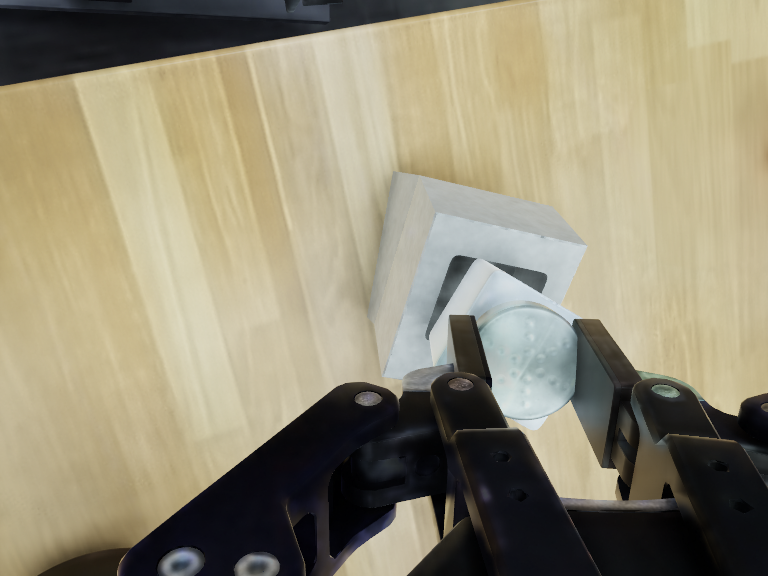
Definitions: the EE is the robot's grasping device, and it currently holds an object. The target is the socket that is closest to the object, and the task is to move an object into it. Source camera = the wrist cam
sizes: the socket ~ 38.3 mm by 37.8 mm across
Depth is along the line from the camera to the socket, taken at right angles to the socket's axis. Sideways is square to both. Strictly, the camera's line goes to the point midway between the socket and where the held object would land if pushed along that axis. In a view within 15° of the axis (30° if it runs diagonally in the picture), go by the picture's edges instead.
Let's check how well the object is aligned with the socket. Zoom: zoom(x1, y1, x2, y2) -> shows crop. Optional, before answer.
zoom(290, 180, 680, 570)
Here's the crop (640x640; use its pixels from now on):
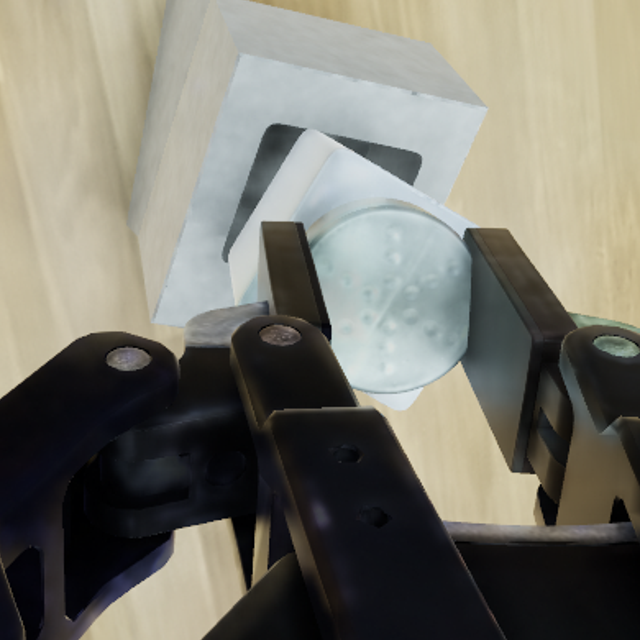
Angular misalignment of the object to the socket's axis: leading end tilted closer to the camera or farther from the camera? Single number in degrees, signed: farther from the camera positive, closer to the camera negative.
+24
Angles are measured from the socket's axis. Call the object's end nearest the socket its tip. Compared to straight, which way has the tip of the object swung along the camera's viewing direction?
Away from the camera
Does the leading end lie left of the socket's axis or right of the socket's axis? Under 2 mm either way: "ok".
ok
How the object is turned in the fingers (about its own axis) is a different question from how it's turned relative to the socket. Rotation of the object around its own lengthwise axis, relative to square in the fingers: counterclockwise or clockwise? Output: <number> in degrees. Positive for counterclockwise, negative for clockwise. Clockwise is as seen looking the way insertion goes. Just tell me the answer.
-29
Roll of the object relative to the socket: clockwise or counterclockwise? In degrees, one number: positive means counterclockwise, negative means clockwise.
-16
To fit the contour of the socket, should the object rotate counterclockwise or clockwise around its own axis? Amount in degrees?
counterclockwise, 16°
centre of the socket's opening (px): (320, 209)
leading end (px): (333, 233)
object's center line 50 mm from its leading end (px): (371, 281)
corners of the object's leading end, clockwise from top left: (306, 123), (445, 206), (360, 339), (223, 259)
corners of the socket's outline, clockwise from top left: (267, 120), (426, 153), (367, 289), (218, 262)
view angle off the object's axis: 12°
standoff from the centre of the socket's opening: 10 mm
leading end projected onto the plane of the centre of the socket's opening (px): (322, 209)
